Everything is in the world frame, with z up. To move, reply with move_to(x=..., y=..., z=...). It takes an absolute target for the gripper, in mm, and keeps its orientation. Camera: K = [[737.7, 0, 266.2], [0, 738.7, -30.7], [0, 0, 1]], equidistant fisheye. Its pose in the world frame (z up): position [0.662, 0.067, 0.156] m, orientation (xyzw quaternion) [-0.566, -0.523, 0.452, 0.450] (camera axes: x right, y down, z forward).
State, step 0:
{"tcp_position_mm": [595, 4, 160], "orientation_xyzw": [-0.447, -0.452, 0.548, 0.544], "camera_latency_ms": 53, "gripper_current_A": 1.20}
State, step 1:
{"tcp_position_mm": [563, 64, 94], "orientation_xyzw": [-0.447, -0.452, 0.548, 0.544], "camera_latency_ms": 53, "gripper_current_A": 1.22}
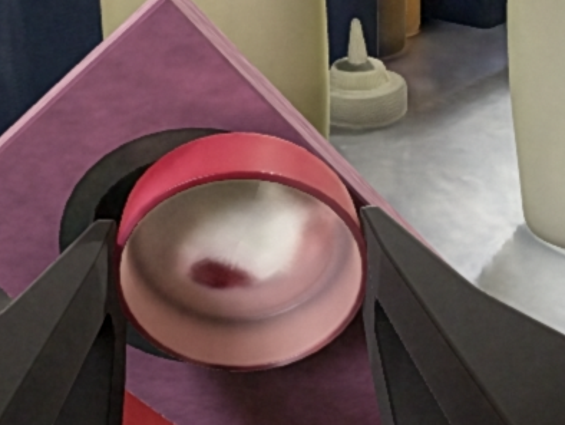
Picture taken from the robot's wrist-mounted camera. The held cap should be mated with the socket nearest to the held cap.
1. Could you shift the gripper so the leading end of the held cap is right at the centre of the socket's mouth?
move_to(x=560, y=57, z=87)

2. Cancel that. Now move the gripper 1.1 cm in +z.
move_to(x=563, y=64, z=105)

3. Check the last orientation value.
[-0.447, -0.452, 0.548, 0.544]
